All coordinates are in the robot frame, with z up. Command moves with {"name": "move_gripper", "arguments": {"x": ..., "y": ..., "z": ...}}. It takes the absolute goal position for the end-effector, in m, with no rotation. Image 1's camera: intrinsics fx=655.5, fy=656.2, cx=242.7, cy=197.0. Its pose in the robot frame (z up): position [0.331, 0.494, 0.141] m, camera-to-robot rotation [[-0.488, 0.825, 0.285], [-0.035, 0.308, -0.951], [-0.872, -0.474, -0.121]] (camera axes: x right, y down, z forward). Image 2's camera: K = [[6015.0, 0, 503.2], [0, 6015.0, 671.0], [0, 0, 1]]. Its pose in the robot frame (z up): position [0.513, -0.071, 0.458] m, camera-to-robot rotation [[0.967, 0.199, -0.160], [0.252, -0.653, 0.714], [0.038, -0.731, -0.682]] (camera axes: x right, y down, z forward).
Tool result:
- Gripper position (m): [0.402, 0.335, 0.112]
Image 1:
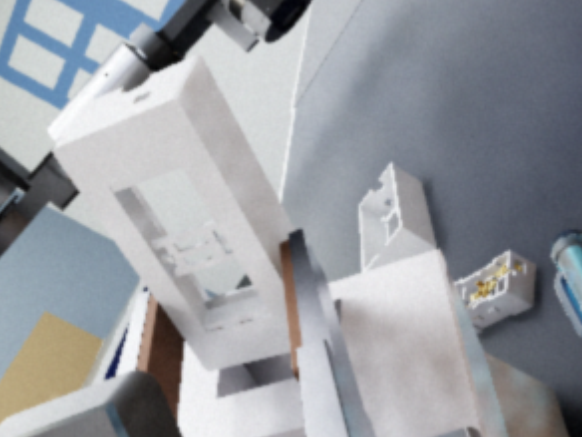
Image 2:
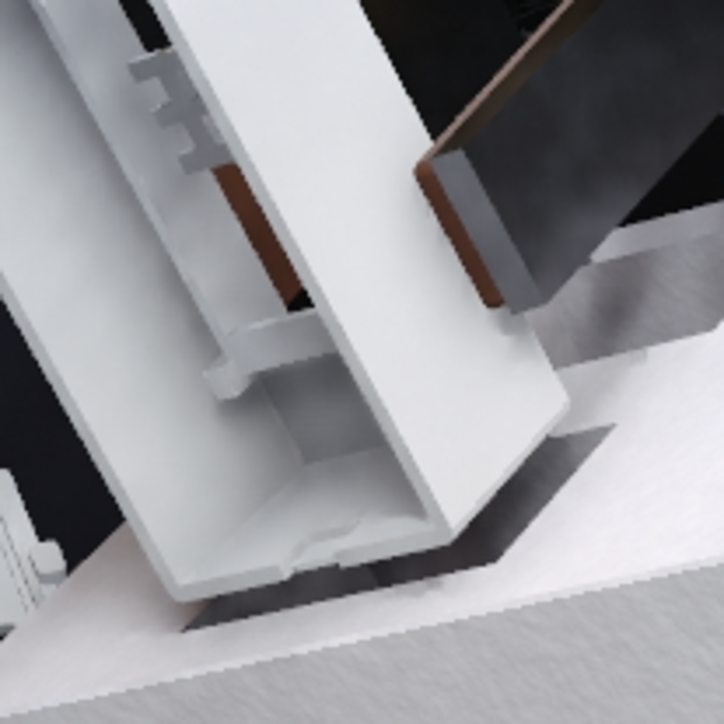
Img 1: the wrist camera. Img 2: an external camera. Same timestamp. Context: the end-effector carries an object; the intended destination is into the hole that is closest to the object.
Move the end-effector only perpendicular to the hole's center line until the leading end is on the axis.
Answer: {"name": "move_gripper", "arguments": {"x": 0.401, "y": 0.339, "z": 0.110}}
